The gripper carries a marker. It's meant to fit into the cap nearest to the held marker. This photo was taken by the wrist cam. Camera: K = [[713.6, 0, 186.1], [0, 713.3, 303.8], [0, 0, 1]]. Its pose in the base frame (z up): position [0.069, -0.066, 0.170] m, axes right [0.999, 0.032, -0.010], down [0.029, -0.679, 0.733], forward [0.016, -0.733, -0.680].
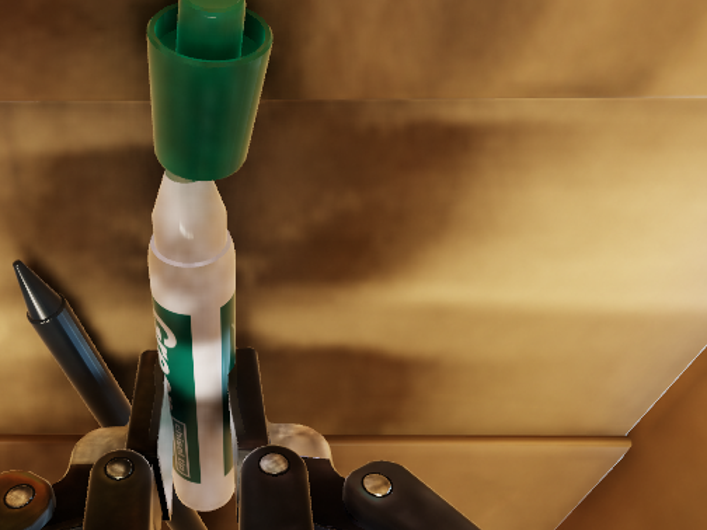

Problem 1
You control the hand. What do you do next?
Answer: Tilt the marker's tail end 6° left and 5° farther from the camera, pivoting on its leading end. Move the marker 2.3 mm right and 1.4 mm closer to the camera. Then slide it straight in.

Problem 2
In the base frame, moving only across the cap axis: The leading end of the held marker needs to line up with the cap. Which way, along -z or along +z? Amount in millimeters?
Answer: +z, 1.5 mm

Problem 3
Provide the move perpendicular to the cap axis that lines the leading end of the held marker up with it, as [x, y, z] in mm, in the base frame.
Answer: [2.2, -0.1, 1.5]

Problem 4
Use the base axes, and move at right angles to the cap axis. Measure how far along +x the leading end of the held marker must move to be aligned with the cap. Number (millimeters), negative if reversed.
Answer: +2.2

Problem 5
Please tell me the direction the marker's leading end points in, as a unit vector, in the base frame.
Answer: [-0.08, 1.00, -0.04]
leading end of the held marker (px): (186, 170)
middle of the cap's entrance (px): (200, 152)
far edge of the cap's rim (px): (202, 127)
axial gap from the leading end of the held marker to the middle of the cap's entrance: 5.5 mm
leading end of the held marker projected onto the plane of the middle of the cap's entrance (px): (188, 146)
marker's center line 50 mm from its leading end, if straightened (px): (176, 337)
